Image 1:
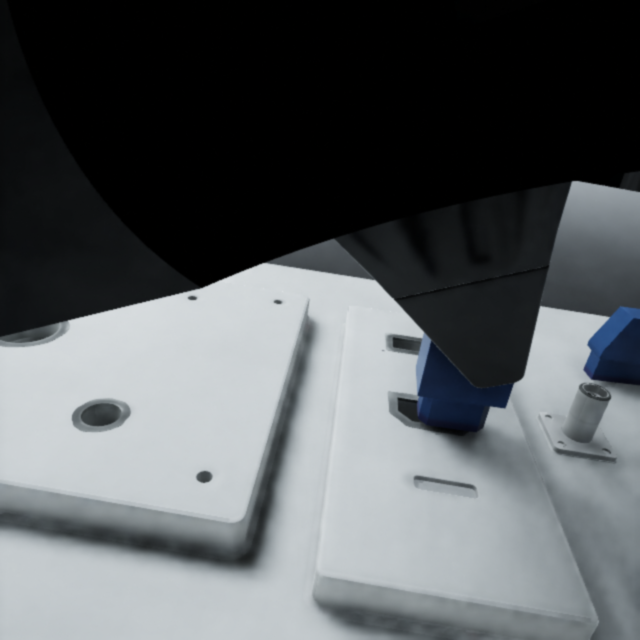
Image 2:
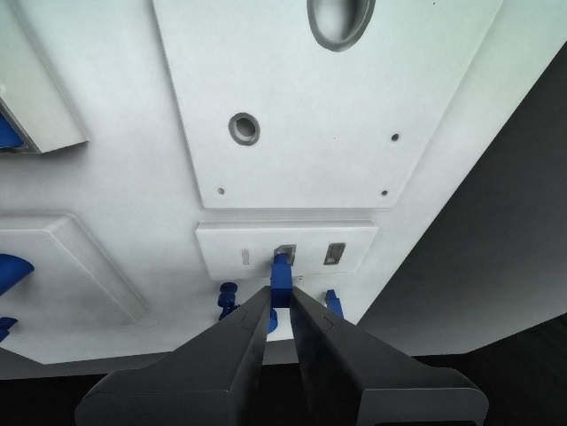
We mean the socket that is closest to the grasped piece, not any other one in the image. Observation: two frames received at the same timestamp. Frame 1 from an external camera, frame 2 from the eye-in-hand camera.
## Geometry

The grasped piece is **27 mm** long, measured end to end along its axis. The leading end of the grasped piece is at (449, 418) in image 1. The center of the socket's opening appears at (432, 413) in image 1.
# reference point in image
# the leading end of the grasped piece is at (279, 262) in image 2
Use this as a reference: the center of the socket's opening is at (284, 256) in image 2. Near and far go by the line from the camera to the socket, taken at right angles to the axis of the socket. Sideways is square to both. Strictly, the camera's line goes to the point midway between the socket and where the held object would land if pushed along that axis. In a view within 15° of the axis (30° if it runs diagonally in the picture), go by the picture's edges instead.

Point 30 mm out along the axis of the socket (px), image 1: (459, 313)
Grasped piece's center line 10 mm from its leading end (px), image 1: (458, 388)
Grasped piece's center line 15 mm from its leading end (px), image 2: (280, 280)
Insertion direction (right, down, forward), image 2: [-0.11, -0.58, 0.81]
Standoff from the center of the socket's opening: 1.5 mm
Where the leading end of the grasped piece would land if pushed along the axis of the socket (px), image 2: (279, 260)
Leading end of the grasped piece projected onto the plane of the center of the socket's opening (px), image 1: (448, 423)

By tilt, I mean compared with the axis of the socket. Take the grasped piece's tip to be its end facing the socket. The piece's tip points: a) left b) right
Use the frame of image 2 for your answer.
b

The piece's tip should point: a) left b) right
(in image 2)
a

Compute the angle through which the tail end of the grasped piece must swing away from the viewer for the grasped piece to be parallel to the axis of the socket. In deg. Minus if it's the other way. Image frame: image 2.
2

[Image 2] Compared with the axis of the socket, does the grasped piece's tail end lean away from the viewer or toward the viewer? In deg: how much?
2° toward

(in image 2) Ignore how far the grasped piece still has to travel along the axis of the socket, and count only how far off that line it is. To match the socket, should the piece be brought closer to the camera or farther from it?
Closer

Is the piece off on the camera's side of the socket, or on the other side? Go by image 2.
the other side

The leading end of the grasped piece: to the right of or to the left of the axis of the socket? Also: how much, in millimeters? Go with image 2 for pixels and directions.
3.8 mm left

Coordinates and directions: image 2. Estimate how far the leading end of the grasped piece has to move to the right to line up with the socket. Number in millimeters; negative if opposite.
3.8
